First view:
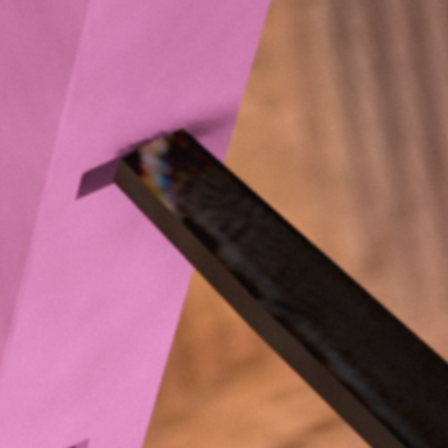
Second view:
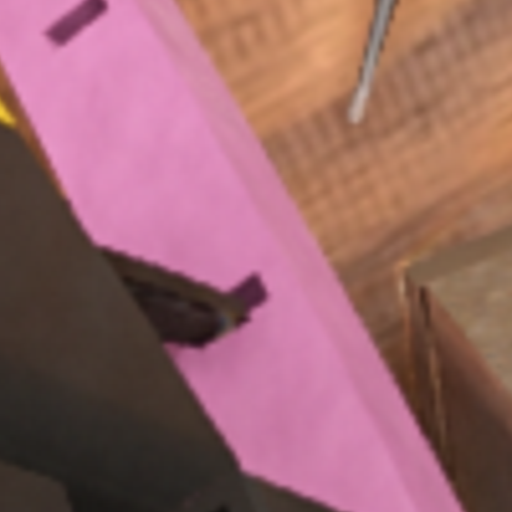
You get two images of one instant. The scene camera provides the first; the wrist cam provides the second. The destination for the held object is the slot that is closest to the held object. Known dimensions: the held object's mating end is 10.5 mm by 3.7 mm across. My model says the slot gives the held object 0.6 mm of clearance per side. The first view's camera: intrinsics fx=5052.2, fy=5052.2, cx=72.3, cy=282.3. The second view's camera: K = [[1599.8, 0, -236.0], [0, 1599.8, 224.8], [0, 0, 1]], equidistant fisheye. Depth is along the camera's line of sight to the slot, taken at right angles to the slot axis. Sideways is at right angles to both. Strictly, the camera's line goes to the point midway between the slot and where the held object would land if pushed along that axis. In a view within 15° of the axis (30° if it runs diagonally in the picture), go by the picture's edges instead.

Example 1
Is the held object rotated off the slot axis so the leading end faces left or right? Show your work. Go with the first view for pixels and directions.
Leading end at (147, 154)
30 mm back along its center line: (347, 347)
If it were straight, that would be at (315, 369)
The difference has a component of 38.4 px right
At about 10.07 px/mm, that's 38.4 / 10.07 = 3.8 mm
Its rear end leans asin(3.8 / 30) = 7° that way, so its leading end points left
=> left

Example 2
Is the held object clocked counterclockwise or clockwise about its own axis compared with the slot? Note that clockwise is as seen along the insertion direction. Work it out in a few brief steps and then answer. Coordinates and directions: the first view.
Across its leading end, its midline runs from (116, 170) to (178, 138)
Matched to the slot, that would run from (115, 174) to (180, 134)
So it's rolled about 8° clockwise
=> clockwise
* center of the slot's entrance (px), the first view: (125, 166)
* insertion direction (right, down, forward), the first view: [-0.55, -0.72, 0.42]
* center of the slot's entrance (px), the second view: (229, 307)
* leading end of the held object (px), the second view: (221, 324)
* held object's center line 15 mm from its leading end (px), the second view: (160, 306)
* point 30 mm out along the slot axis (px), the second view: (123, 244)
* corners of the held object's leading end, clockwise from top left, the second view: (192, 328), (243, 297), (252, 320), (200, 351)
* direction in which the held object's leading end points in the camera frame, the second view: [0.74, 0.20, 0.64]
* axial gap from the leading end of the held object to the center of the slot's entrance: 0.8 mm
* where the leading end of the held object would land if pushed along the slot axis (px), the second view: (224, 325)
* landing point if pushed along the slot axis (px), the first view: (143, 148)
